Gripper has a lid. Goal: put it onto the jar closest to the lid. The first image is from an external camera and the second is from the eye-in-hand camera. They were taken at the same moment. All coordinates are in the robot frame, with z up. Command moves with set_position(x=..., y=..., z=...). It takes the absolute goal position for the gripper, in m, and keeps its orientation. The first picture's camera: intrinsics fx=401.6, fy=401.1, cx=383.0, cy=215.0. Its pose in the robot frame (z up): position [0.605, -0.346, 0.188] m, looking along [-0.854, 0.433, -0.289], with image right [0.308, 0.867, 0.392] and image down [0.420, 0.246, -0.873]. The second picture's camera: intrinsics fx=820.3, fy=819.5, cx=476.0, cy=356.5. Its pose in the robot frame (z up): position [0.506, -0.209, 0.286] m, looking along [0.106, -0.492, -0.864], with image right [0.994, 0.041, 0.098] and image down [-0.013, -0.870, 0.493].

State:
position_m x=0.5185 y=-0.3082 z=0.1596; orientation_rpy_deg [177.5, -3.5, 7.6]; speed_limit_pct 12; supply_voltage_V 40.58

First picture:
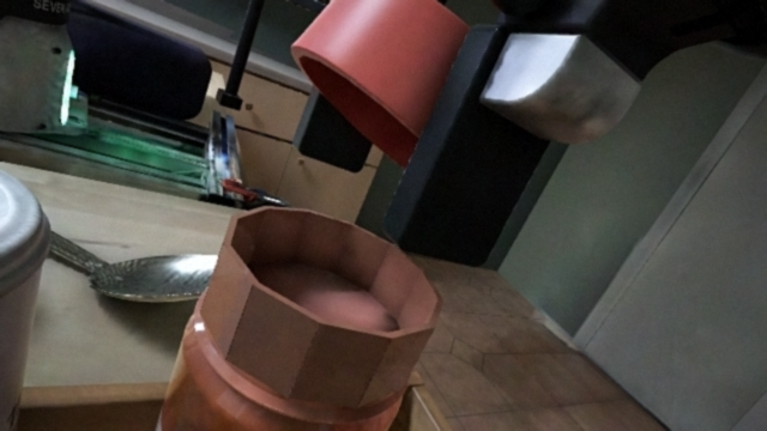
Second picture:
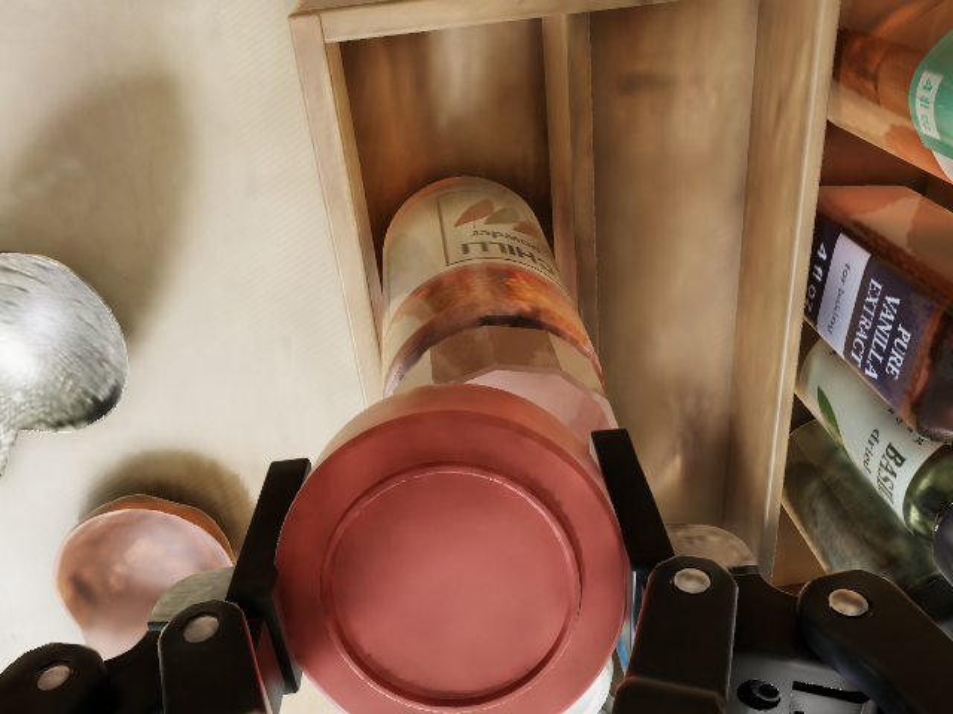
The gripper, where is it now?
x=0.5185 y=-0.3082 z=0.1596
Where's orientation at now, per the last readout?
[177.5, -3.5, 7.6]
